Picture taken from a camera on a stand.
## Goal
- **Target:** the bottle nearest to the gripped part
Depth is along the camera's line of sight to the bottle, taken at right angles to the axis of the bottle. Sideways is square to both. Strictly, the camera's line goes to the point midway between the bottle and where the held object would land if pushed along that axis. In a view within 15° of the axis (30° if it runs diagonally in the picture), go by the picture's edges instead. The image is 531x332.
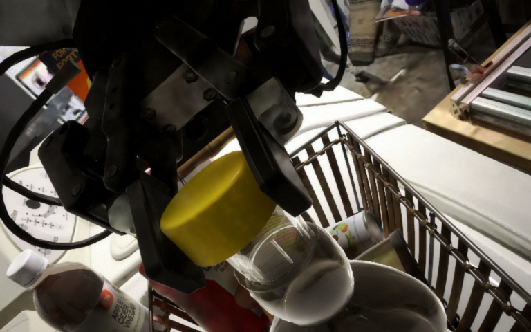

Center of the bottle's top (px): (250, 222)
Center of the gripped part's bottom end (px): (235, 223)
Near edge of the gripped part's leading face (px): (251, 241)
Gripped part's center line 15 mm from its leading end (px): (203, 189)
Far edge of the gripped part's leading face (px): (222, 209)
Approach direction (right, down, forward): [0.53, 0.65, 0.55]
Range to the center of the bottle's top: 14.1 cm
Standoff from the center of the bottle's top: 8.9 mm
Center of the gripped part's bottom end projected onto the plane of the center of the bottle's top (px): (250, 239)
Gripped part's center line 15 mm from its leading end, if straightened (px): (206, 193)
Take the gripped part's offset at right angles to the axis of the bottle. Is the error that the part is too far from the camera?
No
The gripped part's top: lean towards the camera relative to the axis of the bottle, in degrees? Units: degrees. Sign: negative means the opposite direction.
-13.7
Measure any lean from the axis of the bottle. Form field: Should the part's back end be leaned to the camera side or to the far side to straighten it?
The back end should be leaned 13.7° to the camera side.
